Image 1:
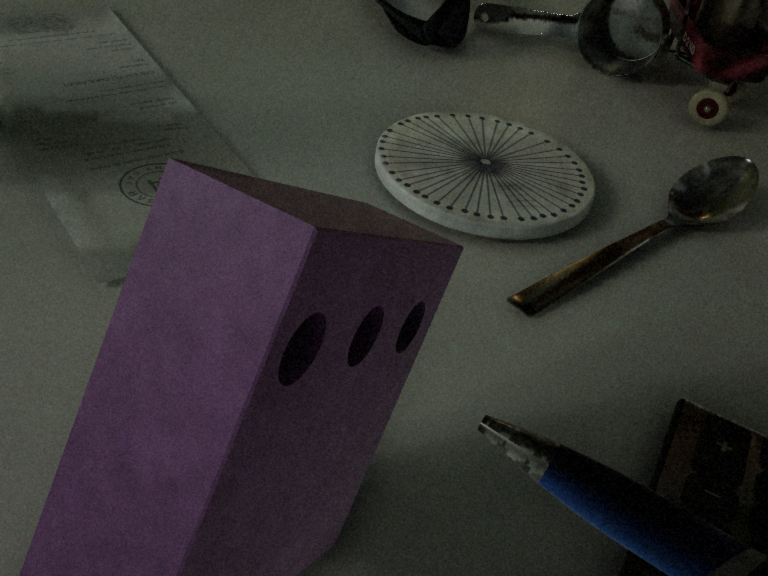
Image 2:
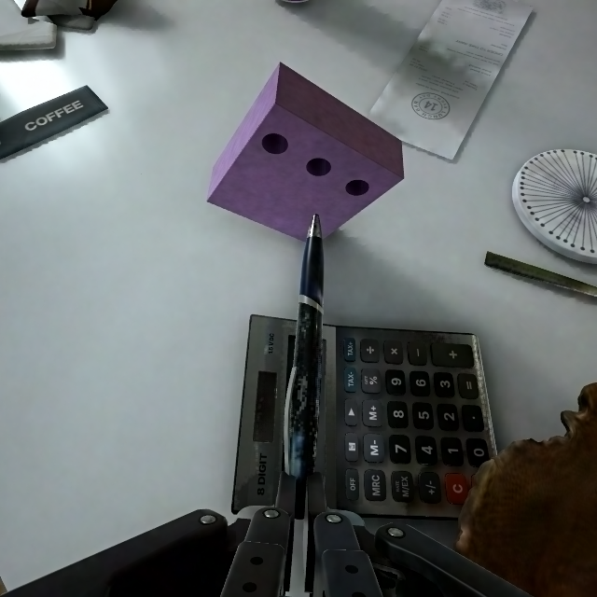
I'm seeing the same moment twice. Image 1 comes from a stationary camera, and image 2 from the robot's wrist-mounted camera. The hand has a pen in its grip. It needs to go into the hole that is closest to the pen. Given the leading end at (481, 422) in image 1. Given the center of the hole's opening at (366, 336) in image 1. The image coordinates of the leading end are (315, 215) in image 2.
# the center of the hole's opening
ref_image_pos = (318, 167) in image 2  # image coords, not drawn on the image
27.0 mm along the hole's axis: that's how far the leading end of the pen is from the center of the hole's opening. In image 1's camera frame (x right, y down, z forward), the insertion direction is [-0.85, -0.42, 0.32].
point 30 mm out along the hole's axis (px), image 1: (503, 407)
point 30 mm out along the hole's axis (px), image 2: (316, 212)
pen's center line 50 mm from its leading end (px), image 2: (310, 306)
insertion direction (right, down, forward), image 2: [0.06, -0.90, 0.42]
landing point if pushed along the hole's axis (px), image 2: (317, 175)
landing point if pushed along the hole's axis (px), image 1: (362, 358)

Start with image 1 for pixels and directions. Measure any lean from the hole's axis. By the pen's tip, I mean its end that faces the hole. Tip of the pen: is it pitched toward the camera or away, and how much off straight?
Toward, 4°

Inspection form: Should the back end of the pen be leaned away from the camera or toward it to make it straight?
The back end should be leaned 4° toward the camera.

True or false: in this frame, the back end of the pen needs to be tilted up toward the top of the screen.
True

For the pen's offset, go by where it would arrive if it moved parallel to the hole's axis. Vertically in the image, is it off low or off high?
Low

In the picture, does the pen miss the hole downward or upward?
It misses downward in the picture.

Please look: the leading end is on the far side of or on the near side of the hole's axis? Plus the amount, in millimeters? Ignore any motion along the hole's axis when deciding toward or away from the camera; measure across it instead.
far side, 4 mm

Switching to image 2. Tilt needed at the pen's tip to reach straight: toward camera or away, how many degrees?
Away, 5°
